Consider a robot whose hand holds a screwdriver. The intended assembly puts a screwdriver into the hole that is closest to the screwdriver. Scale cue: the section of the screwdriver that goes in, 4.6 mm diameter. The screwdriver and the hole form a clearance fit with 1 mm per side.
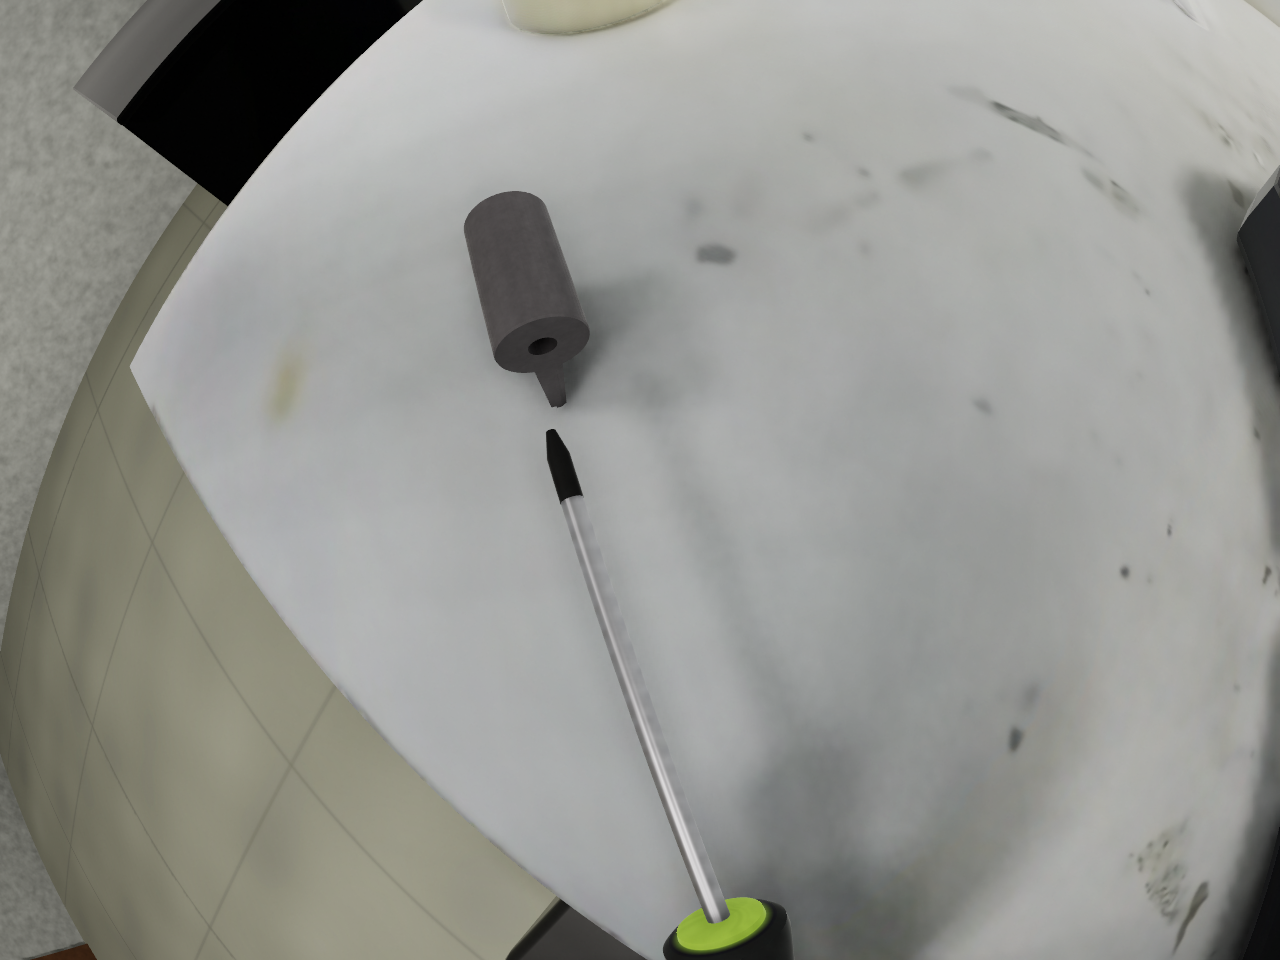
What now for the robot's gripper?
Move the screwdriver 3.5 mm to the right and 5.0 mm away from the viewer. Then guide it straight in.

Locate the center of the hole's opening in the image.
(542, 346)

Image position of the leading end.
(550, 429)

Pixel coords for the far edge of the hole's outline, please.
(544, 353)

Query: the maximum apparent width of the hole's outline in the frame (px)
30

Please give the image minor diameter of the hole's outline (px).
16

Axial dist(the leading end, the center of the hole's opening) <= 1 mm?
no

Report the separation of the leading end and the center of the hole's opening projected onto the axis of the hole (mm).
21.4

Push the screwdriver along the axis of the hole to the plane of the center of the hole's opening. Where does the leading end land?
(523, 339)
